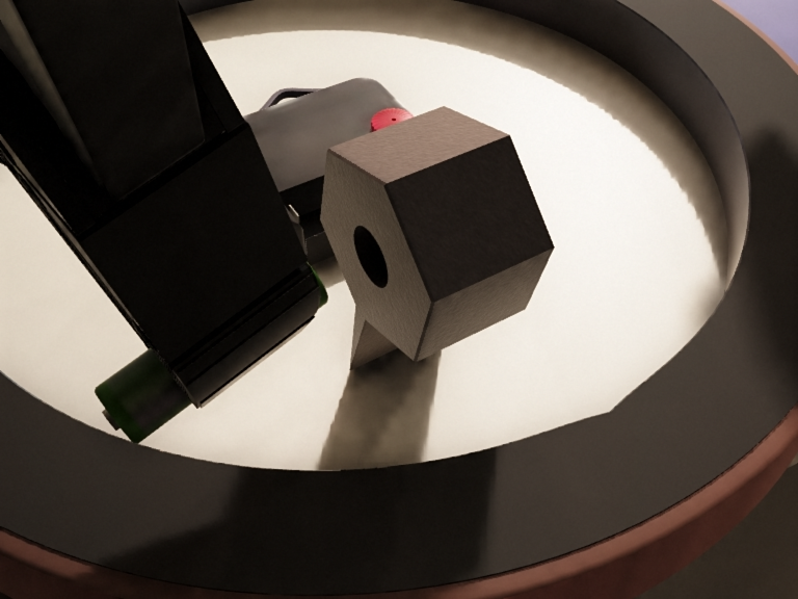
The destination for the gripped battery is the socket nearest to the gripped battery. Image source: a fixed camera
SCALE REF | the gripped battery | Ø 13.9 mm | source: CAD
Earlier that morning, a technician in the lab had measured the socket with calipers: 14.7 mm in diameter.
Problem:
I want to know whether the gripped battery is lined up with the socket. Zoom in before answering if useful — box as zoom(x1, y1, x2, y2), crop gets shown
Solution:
zoom(90, 70, 470, 450)
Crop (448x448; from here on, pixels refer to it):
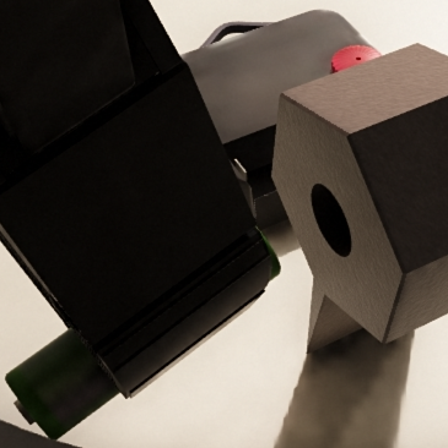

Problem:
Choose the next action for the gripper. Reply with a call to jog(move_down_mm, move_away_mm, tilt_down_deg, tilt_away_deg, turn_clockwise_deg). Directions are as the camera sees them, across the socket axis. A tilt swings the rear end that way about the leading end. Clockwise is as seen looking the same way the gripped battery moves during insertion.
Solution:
jog(1.7, 3.6, -13, -6, 0)
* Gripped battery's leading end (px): (260, 240)
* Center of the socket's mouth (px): (330, 220)
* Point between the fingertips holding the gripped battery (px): (156, 313)
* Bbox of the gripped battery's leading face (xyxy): [236, 208, 284, 271]
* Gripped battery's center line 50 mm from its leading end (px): (23, 413)
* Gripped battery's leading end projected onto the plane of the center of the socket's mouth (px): (333, 209)
